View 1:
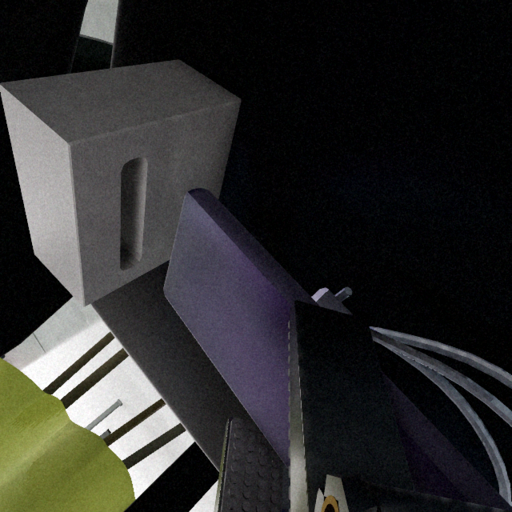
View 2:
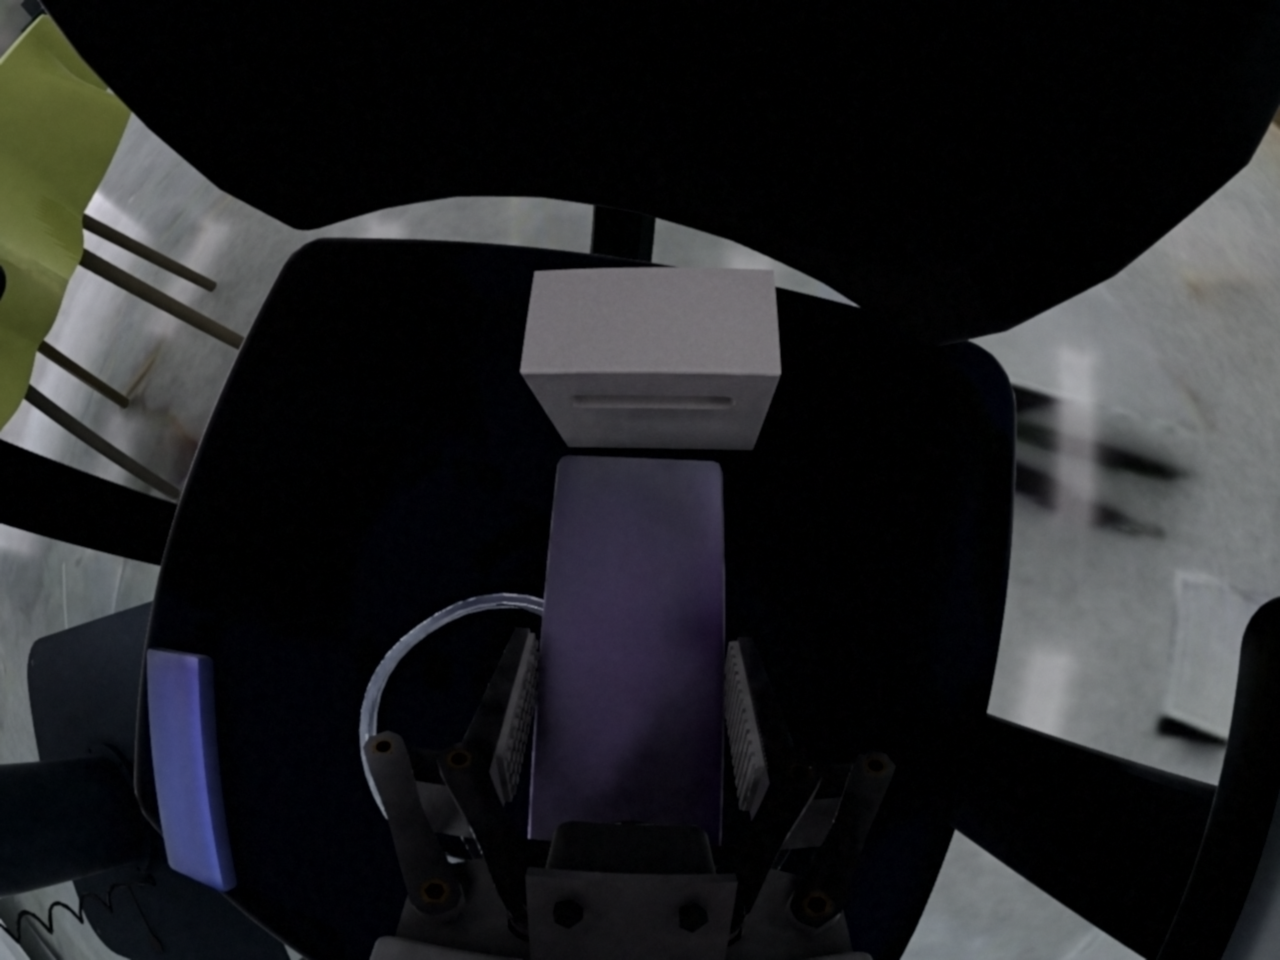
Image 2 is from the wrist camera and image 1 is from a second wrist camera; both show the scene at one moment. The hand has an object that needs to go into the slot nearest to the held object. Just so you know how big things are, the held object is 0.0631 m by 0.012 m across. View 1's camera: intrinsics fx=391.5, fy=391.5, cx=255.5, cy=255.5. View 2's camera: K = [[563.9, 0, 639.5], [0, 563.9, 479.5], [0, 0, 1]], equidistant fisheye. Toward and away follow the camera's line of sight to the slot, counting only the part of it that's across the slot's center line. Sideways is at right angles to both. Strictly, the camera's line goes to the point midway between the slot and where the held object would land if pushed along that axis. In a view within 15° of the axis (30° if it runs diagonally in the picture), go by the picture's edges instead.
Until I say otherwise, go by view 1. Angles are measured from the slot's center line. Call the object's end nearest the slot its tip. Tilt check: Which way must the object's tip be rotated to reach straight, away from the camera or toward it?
The tip must be rotated 7° toward the camera.
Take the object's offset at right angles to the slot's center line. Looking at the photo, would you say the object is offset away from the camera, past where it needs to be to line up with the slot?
Yes
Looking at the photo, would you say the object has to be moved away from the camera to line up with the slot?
No
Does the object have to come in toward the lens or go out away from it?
in
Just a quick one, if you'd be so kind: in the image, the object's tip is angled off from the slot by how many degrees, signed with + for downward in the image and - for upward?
-8°
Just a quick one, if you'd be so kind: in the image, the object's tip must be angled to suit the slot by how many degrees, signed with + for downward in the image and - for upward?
+8°
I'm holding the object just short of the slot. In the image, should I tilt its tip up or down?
Down
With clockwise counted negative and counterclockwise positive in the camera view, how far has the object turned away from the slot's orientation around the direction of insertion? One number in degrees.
-5°
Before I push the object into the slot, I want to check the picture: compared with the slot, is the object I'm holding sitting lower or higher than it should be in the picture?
higher
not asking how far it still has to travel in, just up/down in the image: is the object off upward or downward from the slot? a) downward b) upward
b
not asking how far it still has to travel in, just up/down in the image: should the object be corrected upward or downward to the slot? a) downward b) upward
a
